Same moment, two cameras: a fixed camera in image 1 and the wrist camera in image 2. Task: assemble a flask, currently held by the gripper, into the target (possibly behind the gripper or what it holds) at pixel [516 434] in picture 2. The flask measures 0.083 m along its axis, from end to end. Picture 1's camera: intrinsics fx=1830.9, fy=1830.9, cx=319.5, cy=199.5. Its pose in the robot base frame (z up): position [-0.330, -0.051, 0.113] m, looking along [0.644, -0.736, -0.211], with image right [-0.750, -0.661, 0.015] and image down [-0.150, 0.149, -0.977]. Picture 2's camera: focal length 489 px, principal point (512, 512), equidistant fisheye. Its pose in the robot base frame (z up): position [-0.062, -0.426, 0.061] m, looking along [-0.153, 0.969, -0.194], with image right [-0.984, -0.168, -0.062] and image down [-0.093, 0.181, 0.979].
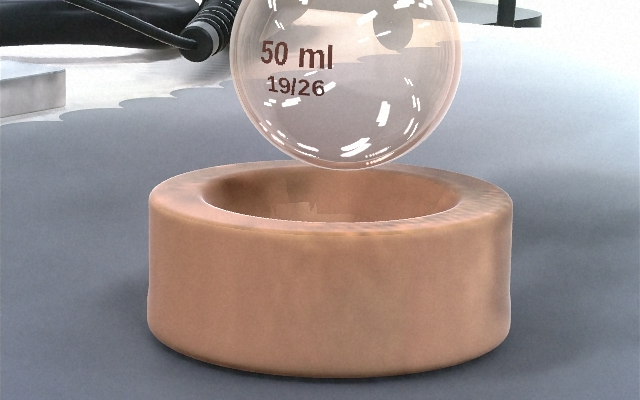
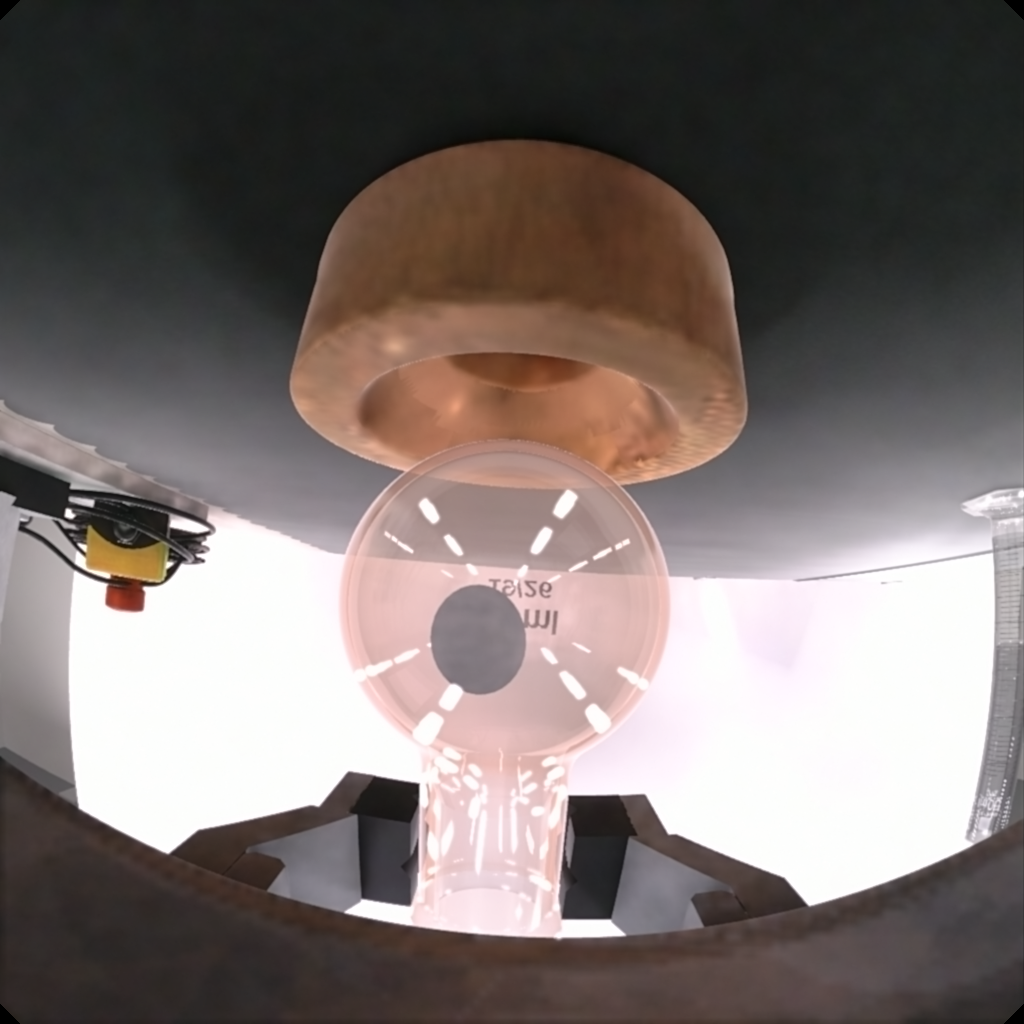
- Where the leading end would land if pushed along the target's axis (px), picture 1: (344, 187)
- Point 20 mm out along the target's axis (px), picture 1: (332, 101)
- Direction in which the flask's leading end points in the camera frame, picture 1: [0.00, 0.97, 0.24]
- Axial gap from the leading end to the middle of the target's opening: 4.5 mm
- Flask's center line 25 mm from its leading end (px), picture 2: (504, 604)
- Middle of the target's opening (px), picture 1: (330, 192)
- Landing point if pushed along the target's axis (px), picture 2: (515, 421)
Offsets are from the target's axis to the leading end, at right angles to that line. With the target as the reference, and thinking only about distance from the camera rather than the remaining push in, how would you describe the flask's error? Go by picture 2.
Closer to the camera than the target
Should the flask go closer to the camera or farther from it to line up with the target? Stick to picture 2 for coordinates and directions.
Farther
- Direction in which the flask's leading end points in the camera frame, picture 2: [0.05, -0.99, 0.16]
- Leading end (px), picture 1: (345, 167)
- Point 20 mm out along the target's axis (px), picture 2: (509, 547)
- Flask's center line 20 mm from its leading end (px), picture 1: (345, 78)
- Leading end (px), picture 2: (513, 447)
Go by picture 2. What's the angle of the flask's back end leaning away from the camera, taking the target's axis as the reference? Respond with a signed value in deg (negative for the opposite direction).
2
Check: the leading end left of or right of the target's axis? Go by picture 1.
Right
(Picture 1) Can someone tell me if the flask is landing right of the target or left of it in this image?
It's landing right of it.
